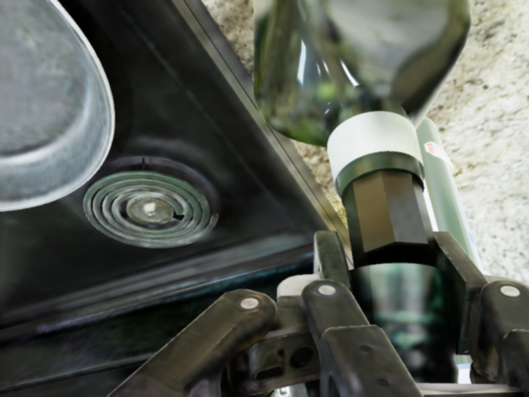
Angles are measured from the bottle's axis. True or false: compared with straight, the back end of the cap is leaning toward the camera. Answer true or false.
false

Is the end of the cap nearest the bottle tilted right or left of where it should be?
right

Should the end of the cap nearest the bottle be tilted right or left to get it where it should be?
left

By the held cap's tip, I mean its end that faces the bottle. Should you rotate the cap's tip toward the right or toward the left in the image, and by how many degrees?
Toward the left, 6°

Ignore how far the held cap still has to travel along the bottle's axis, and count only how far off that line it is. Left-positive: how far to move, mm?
-3 mm

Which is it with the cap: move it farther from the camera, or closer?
Move it farther from the camera, 2 mm.

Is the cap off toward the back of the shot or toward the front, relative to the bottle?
Toward the front

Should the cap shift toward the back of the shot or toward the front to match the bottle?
Toward the back
